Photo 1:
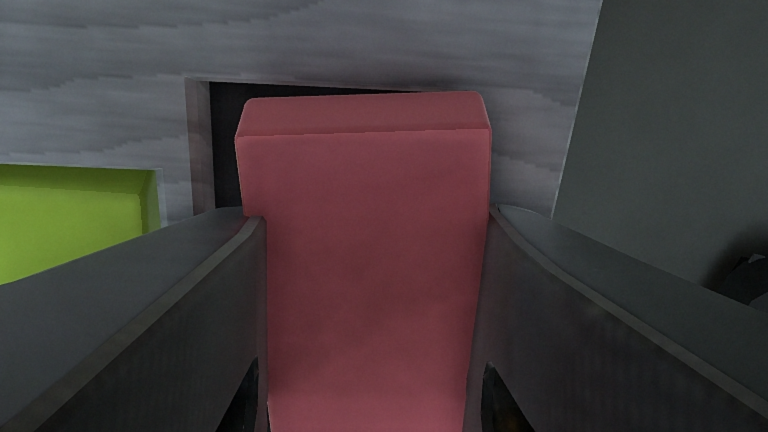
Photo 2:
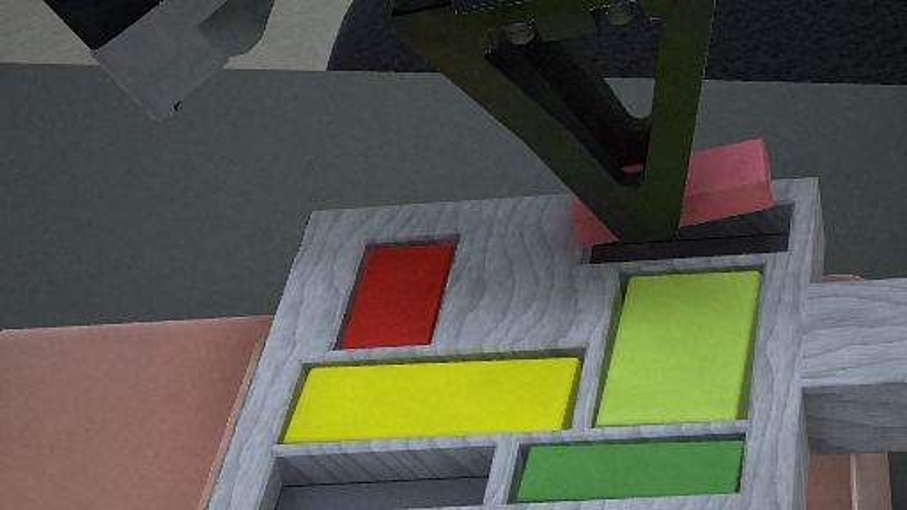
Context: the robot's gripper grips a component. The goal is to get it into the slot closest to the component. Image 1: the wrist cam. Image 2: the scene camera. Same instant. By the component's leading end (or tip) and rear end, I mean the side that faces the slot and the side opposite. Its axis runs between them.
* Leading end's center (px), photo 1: (372, 308)
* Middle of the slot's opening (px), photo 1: (318, 299)
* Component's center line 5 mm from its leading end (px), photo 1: (372, 342)
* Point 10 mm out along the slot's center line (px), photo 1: (315, 375)
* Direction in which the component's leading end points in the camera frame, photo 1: [-0.02, -0.51, 0.86]
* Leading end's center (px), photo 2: (675, 207)
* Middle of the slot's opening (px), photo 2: (685, 231)
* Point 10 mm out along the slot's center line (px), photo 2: (680, 192)
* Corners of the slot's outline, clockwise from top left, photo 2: (586, 213), (793, 200), (788, 250), (576, 264)
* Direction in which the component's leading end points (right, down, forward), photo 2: [0.26, 0.83, 0.49]
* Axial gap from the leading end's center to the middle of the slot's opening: 4 mm
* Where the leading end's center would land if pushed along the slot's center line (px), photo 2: (677, 221)
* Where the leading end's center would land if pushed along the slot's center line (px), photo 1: (371, 283)
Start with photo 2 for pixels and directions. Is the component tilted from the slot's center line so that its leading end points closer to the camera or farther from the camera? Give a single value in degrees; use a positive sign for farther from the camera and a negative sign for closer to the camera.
1
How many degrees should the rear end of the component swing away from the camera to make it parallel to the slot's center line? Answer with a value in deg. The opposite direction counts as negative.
1
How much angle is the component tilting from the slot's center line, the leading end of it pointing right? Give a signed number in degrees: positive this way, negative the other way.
6
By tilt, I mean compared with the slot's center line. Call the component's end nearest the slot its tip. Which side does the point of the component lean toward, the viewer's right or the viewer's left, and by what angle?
The viewer's right, 6°
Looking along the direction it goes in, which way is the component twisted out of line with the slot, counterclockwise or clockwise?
It's twisted 6° counterclockwise out of line.
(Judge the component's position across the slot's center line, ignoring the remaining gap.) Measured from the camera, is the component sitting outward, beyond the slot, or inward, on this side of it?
Outward
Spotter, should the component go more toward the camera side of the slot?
Yes
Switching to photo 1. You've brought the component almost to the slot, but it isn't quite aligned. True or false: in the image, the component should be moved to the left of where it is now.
True
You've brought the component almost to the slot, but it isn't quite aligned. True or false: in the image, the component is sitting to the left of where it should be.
False
